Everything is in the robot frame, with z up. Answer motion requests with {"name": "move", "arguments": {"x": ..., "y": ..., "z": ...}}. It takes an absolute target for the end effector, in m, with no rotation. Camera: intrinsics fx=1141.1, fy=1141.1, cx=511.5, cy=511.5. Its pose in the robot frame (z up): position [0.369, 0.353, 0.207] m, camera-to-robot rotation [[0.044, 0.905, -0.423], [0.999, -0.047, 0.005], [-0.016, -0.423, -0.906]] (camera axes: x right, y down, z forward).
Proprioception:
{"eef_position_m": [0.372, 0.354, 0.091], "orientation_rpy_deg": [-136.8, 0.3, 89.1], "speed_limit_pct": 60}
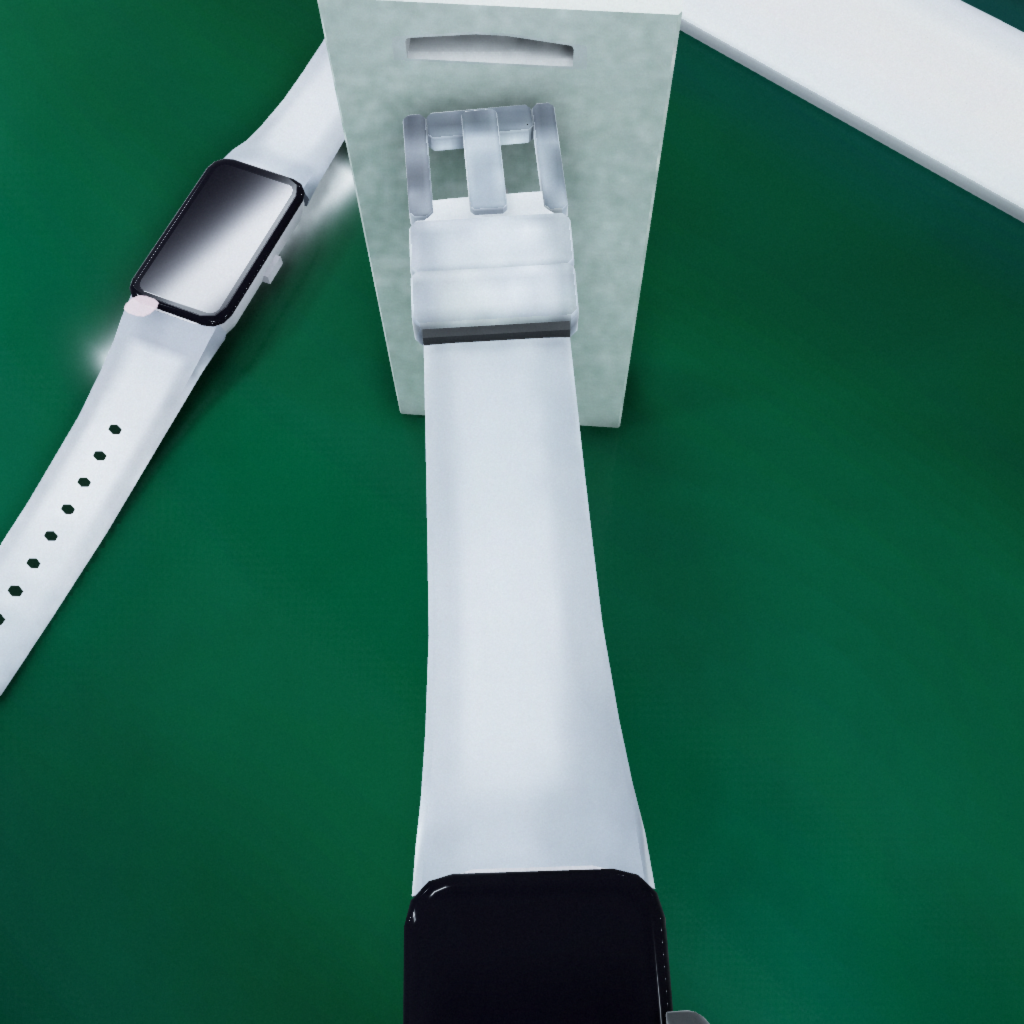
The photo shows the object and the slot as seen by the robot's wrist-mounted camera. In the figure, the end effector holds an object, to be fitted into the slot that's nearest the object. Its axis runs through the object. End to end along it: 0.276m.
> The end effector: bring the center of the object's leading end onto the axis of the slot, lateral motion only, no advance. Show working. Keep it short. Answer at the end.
Now at [0.372, 0.354, 0.091]
Move by [0.000, 0.001, 0.007]
x: 0.372 + 0.000 = 0.372
y: 0.354 + 0.001 = 0.355
z: 0.091 + 0.007 = 0.098
Answer: {"name": "move", "arguments": {"x": 0.372, "y": 0.355, "z": 0.098}}
